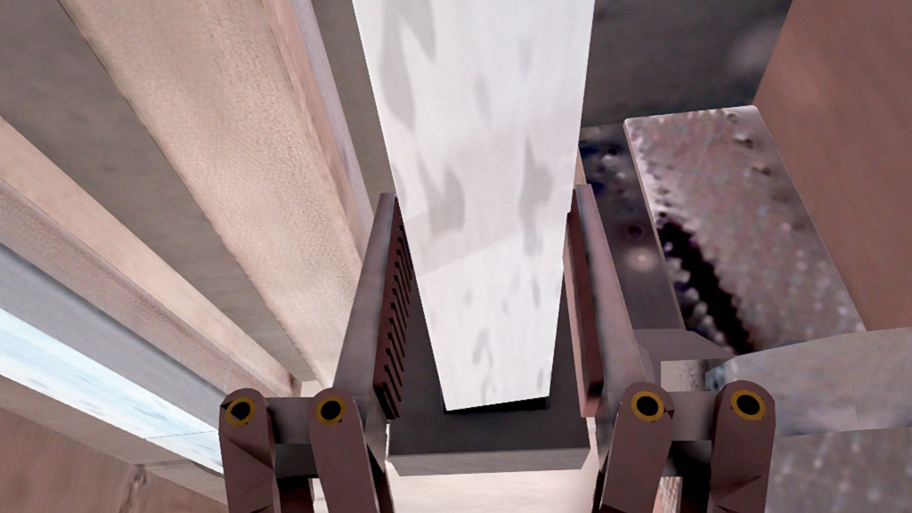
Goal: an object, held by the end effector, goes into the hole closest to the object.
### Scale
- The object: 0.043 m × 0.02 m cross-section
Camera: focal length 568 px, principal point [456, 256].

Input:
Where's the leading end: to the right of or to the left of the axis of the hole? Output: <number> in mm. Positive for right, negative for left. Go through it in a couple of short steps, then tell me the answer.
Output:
Leading end at [494, 381], hole at [493, 385]
Gap along the axis ≈ 3.9 mm
Pushed straight in, it lands at [494, 385]
Its miss has a component of 0.4 px right
Scale that way ≈ 2.32 px/mm
Offset = 0.4 / 2.32 = 0.2 mm
Answer: 0.2
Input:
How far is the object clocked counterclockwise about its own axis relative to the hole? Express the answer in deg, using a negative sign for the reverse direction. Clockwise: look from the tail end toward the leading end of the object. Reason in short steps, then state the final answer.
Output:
Across its leading end, its midline runs from [444, 389] to [544, 374]
Matched to the hole, that would run from [443, 384] to [544, 379]
So it's rolled about 6° counterclockwise
Answer: 6
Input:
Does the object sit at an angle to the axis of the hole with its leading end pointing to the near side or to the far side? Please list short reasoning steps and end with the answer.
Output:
If it were straight, the object would be seen about 21° from end-on
It's seen about 26° from end-on
Its tail end leans 26 - 21 = 5° to the far side, so its leading end points to the near side
Answer: near side
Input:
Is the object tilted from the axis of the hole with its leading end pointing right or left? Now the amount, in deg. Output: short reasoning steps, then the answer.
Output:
Leading end at [494, 381]
50 mm back along its center line: [490, 320]
If it were straight, that would be at [493, 329]
The difference has a component of 2.5 px left
At about 2.82 px/mm, that's 2.5 / 2.82 = 0.9 mm
Its tail end leans asin(0.9 / 50) = 1° that way, so its leading end points right
Answer: 1° right
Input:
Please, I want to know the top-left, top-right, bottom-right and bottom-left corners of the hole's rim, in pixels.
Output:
[440, 362], [544, 357], [551, 409], [440, 414]
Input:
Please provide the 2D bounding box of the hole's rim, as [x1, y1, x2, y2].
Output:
[440, 357, 551, 414]
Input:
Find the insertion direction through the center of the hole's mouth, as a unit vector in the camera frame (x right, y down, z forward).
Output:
[0.06, 0.56, 0.83]
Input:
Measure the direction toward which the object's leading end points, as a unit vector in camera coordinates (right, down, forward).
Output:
[0.08, 0.61, 0.79]
